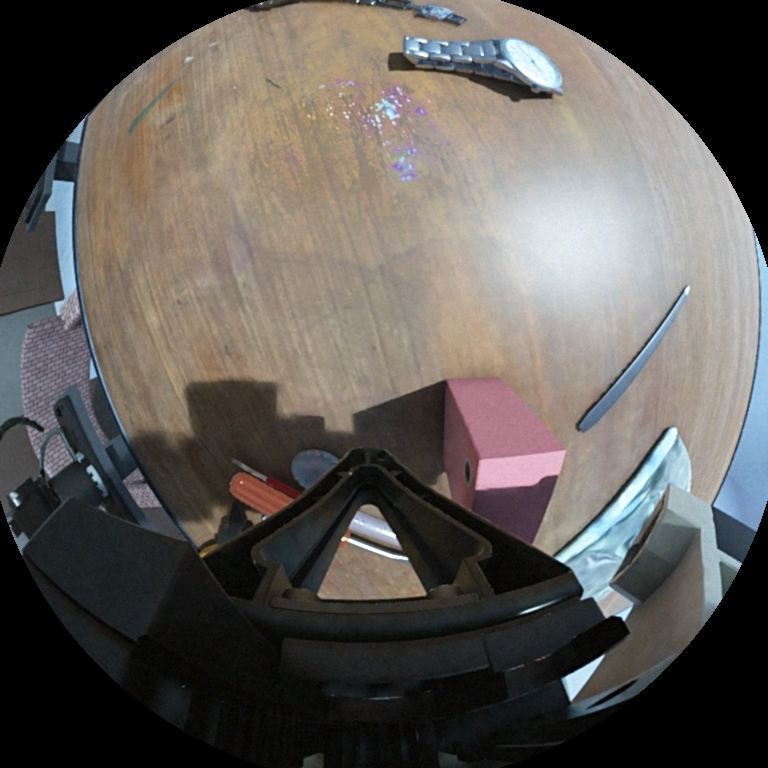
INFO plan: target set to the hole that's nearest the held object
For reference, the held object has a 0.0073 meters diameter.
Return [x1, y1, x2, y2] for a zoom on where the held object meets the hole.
[290, 330, 550, 590]
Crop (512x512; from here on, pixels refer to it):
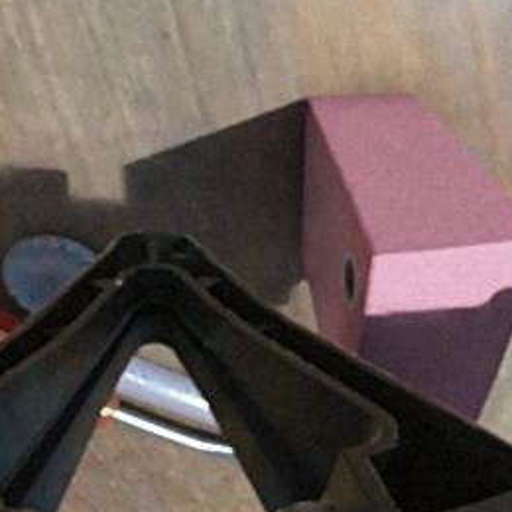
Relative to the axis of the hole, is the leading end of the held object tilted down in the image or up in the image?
down
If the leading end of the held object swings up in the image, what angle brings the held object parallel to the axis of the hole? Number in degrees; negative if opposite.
5.0
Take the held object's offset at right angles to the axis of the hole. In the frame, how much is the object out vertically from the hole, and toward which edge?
2.8 mm, toward the top edge
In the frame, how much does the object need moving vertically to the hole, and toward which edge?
2.8 mm, toward the bottom edge
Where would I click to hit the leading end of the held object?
(192, 272)
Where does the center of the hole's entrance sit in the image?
(349, 280)
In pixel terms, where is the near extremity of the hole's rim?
(354, 280)
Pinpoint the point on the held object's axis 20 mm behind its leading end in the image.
(85, 262)
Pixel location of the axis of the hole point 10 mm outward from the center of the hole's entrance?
(294, 284)
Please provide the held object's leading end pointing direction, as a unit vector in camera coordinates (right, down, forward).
[0.99, 0.05, -0.10]
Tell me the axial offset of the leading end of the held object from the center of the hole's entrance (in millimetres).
28.2 mm
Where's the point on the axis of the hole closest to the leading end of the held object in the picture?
(192, 287)
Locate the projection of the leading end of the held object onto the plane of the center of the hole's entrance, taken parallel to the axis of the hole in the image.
(348, 265)
